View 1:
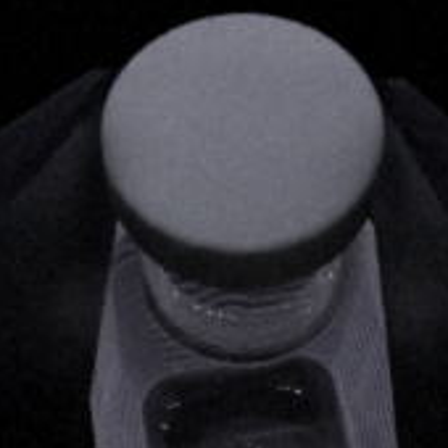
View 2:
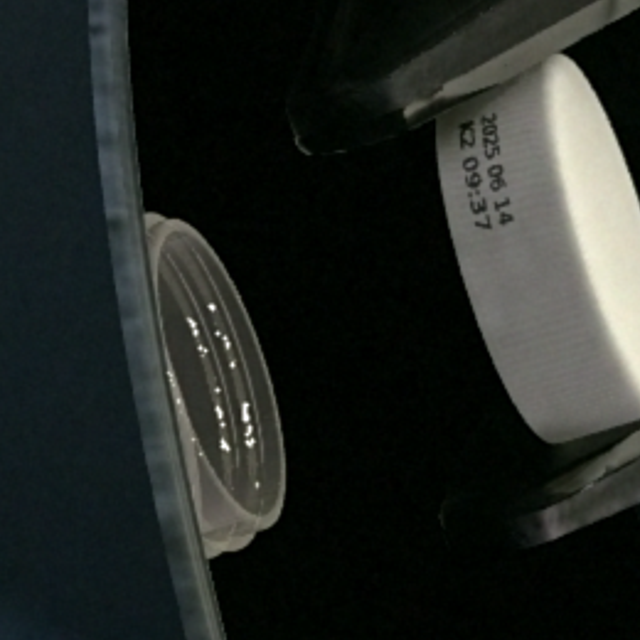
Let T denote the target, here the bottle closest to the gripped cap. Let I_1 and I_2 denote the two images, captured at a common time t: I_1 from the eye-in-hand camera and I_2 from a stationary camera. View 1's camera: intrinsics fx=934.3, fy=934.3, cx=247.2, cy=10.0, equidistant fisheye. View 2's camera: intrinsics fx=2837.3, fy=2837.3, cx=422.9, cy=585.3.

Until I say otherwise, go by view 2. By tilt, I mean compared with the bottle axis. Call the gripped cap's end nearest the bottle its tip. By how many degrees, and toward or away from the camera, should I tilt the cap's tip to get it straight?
2 degrees, toward the camera.

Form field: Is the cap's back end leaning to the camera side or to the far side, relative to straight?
The back end leans 2° to the camera side.

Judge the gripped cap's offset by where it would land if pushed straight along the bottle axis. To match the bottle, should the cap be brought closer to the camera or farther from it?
Closer

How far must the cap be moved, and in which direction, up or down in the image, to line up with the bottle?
2 mm down

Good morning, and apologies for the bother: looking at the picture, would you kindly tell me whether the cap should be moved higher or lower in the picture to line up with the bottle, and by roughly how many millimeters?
Lower, by 2 mm

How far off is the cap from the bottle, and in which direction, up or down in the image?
2 mm up
